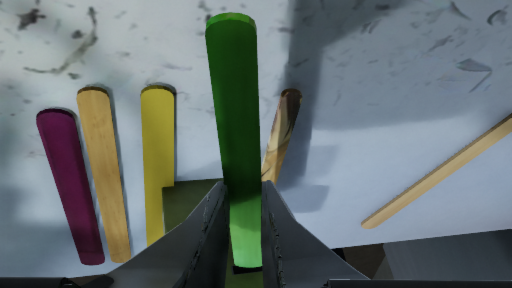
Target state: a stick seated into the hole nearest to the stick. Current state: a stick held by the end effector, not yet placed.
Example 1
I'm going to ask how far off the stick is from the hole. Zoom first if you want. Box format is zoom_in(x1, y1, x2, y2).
zoom_in(210, 188, 310, 288)
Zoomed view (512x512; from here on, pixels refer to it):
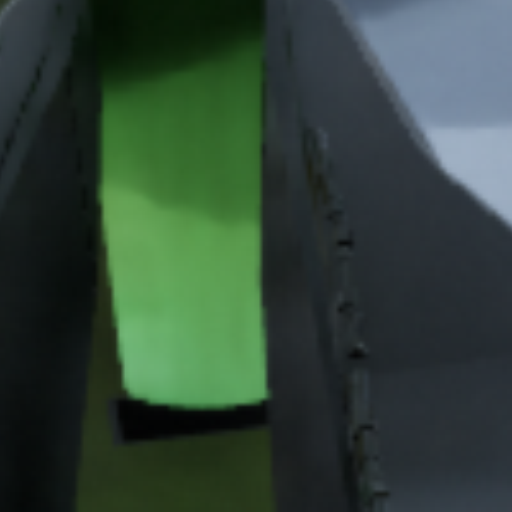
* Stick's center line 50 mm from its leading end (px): [183, 130]
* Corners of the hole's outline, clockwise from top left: [115, 399], [280, 381], [289, 423], [122, 443]
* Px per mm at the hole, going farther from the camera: 11.6
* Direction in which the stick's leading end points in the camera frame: [0.01, 0.54, 0.84]
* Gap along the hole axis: 4 mm
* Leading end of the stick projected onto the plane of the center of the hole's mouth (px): [196, 415]
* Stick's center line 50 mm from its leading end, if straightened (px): [304, 70]
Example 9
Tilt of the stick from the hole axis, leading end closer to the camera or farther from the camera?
Farther
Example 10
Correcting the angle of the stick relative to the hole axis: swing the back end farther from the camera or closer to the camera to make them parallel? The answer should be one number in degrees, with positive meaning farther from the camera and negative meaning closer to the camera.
7
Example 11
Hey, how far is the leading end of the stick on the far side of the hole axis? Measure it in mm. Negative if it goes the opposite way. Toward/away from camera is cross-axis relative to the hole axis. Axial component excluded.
0
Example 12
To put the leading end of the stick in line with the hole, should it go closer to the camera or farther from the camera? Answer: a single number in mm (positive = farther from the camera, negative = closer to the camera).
0
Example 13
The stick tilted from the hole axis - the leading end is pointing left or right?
Right
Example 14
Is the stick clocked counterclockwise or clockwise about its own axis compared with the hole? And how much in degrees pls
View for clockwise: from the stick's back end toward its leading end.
Clockwise, 10 deg
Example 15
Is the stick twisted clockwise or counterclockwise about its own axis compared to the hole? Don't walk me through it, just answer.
Clockwise
